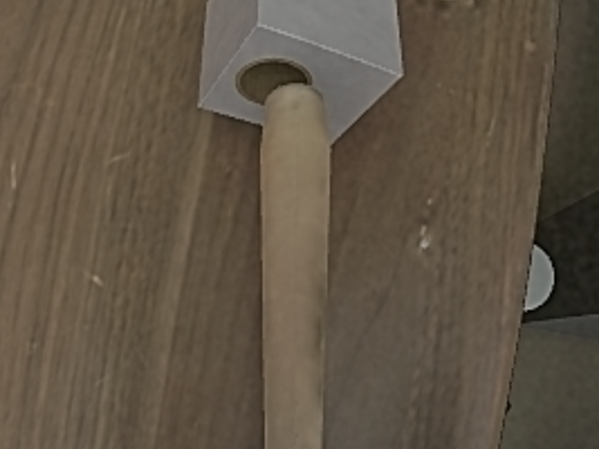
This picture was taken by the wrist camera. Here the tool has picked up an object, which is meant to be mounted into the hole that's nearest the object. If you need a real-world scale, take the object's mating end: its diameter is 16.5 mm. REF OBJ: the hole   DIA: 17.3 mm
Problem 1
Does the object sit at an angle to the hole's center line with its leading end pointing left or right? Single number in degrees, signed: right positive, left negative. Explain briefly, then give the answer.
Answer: Leading end at [296, 96]
50 mm back along its center line: [294, 277]
If it were straight, that would be at [296, 275]
The difference has a component of 1.4 px left
At about 4.54 px/mm, that's 1.4 / 4.54 = 0.3 mm
Its rear end leans asin(0.3 / 50) = 0° that way
Answer: 0
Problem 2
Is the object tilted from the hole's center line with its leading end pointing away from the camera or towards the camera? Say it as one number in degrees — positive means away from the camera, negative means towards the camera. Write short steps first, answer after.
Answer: If it were straight, the object would be seen about 52° from end-on
It's seen about 53° from end-on
Its rear end leans 53 - 52 = 1° away from the camera, so its leading end points towards the camera
Answer: -1
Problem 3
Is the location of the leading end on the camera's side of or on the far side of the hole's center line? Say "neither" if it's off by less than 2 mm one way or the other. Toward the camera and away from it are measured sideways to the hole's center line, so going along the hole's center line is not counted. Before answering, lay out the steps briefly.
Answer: Leading end at [296, 96], hole at [273, 82]
Gap along the axis ≈ 7.2 mm
Pushed straight in, it lands at [296, 74]
Its miss has a component of 8.8 px towards the camera
Scale that way ≈ 2.44 px/mm
Offset = 8.8 / 2.44 = 3.6 mm
Answer: Camera's side
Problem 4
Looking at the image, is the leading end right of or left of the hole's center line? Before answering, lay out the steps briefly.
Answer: Leading end at [296, 96], hole at [273, 82]
Gap along the axis ≈ 7.2 mm
Pushed straight in, it lands at [296, 74]
Its miss has a component of 22.4 px right
Scale that way ≈ 3.93 px/mm
Offset = 22.4 / 3.93 = 5.7 mm
Answer: Right
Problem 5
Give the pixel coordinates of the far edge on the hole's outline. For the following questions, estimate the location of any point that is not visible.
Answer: [273, 103]
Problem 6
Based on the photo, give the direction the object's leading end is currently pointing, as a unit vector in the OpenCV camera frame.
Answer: [0.01, -0.96, 0.28]
